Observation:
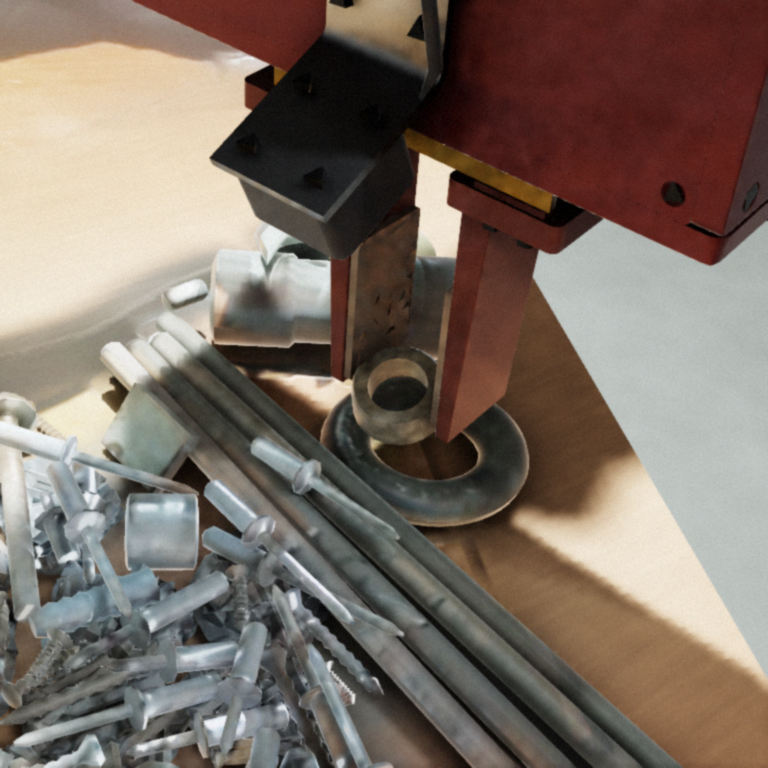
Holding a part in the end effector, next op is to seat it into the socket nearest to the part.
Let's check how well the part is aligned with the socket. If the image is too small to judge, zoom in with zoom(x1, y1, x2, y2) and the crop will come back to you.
zoom(260, 220, 600, 560)
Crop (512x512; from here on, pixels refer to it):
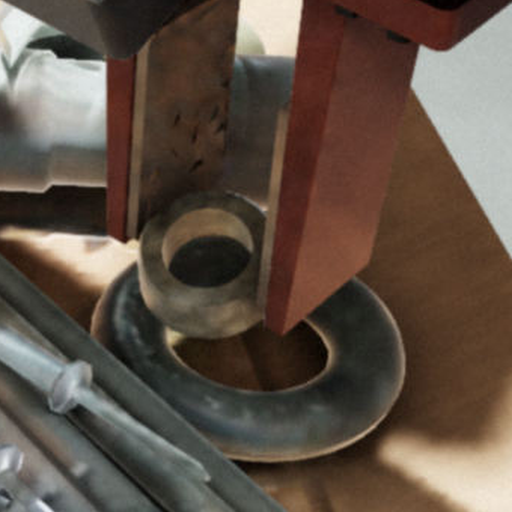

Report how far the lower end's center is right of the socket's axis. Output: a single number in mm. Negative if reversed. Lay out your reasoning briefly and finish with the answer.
Lower end at (211, 273), socket at (252, 321)
Gap along the axis ≈ 13.4 mm
Pushed straight in, it lands at (201, 337)
Its miss has a component of 47.6 px left
Scale that way ≈ 6.18 px/mm
Offset = 47.6 / 6.18 = 7.7 mm
So: -7.7

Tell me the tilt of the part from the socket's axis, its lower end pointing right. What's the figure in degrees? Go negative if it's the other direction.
+9

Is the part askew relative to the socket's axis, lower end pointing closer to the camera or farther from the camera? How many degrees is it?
25 deg farther

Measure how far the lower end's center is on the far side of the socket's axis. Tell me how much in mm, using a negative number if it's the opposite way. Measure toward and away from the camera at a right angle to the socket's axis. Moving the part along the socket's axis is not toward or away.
-6.0

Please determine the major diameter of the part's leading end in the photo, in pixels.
147

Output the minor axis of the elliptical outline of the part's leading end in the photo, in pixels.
128

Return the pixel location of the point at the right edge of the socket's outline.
(353, 339)

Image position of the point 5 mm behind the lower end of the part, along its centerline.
(209, 258)

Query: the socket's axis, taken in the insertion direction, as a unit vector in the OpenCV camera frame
[-0.12, 0.78, 0.62]
